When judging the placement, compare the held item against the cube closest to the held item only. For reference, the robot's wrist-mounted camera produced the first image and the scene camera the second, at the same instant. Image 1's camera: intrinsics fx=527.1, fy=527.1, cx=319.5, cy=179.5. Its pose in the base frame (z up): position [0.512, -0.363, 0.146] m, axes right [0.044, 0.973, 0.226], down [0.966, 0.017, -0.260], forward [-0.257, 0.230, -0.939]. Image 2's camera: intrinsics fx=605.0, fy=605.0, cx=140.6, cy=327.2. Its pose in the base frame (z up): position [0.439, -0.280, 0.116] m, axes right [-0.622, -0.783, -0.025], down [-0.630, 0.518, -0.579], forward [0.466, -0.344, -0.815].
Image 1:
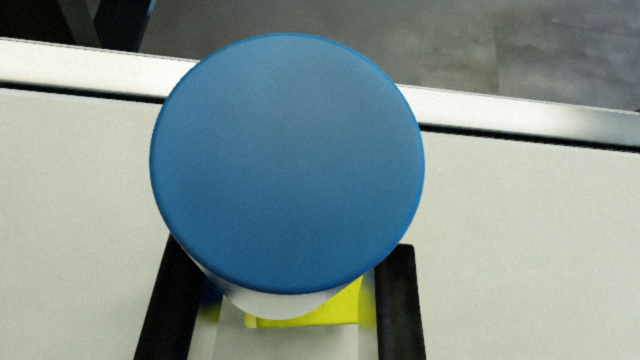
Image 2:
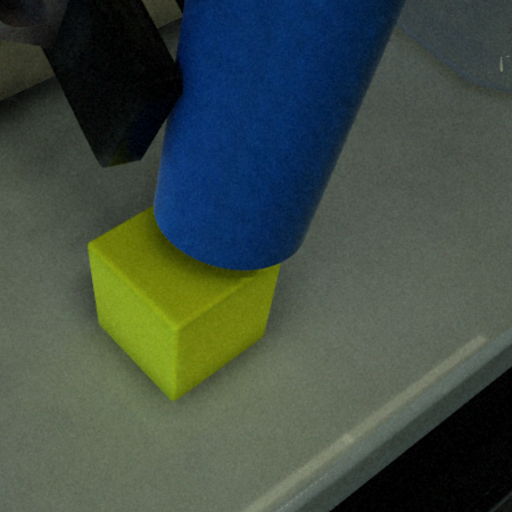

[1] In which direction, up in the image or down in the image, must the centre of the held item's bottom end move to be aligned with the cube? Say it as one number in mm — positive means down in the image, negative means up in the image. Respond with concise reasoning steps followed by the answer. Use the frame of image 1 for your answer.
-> Leading end at (279, 248), cube at (316, 262)
Gap along the axis ≈ 4.9 mm
Pushed straight on, it lands at (276, 251)
Its miss has a component of 9.8 px up in the image
Scale that way ≈ 4.41 px/mm
Offset = 9.8 / 4.41 = 2.2 mm
Answer: 2.2
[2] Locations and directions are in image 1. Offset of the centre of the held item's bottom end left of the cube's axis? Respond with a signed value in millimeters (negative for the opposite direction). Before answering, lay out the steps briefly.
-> Leading end at (279, 248), cube at (316, 262)
Gap along the axis ≈ 4.9 mm
Pushed straight on, it lands at (276, 251)
Its miss has a component of 41.0 px left
Scale that way ≈ 4.33 px/mm
Offset = 41.0 / 4.33 = 9.5 mm
Answer: 9.5
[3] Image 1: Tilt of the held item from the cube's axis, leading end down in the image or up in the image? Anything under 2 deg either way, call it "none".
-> none
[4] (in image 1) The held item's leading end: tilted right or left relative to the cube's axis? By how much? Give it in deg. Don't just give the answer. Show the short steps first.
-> Leading end at (279, 248)
50 mm back along its center line: (291, 183)
If it were straight, that would be at (339, 194)
The difference has a component of 47.2 px left
At about 7.66 px/mm, that's 47.2 / 7.66 = 6.2 mm
Its back end leans asin(6.2 / 50) = 7° that way, so its leading end points right
Answer: 7 deg right
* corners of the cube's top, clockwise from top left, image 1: (254, 201), (371, 202), (379, 323), (255, 329)
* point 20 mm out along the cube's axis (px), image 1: (339, 250)
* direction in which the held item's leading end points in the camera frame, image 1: [-0.10, 0.29, 0.95]
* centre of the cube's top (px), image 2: (183, 248)
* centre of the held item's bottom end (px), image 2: (229, 215)
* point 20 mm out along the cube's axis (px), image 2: (187, 167)
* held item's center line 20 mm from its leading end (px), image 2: (254, 125)
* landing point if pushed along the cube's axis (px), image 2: (227, 233)
